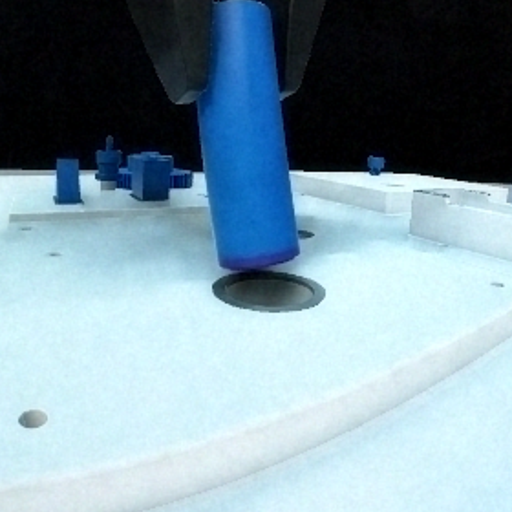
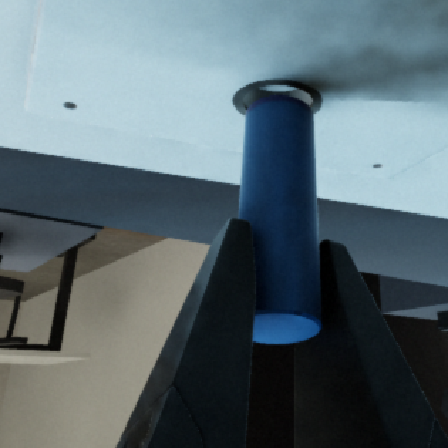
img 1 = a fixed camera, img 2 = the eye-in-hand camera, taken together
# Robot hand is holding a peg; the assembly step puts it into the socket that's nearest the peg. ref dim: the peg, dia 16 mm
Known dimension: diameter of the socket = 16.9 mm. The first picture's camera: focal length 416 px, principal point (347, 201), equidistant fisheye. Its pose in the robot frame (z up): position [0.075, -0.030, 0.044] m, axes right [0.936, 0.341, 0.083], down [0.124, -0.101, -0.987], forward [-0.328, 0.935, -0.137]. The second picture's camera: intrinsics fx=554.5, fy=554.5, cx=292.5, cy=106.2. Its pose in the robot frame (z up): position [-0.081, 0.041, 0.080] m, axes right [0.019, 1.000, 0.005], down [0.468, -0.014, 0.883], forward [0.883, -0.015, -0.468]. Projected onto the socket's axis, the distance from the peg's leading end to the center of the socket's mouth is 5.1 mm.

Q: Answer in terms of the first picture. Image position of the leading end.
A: (259, 260)

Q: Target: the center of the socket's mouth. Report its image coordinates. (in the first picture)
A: (269, 289)

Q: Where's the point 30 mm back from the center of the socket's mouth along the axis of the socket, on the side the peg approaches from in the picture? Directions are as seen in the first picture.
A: (278, 129)

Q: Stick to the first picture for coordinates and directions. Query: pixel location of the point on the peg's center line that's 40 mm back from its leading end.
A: (234, 56)

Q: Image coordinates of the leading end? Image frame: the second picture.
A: (279, 116)

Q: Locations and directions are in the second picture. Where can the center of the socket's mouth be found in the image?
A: (277, 103)

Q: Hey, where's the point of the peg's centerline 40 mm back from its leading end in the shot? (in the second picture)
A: (277, 280)

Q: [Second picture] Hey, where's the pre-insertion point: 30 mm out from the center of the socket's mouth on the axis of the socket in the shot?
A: (276, 224)

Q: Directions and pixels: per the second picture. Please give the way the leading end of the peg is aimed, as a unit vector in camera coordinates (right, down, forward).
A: [0.00, -0.75, 0.66]

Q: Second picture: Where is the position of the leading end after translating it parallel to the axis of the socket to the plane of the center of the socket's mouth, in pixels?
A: (279, 97)

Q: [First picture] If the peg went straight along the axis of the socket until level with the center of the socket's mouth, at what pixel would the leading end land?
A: (259, 285)

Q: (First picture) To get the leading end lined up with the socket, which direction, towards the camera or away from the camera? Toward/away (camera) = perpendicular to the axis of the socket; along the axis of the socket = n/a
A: towards

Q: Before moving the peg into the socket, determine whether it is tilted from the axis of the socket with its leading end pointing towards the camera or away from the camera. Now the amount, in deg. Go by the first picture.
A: towards, 7°

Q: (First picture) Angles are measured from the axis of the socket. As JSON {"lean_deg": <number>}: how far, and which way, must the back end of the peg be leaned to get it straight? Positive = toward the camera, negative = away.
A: {"lean_deg": 7}

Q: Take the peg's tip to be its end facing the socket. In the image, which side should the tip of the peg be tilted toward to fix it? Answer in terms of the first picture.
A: Left

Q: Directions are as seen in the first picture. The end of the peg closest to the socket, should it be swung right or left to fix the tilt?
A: It should be swung left.
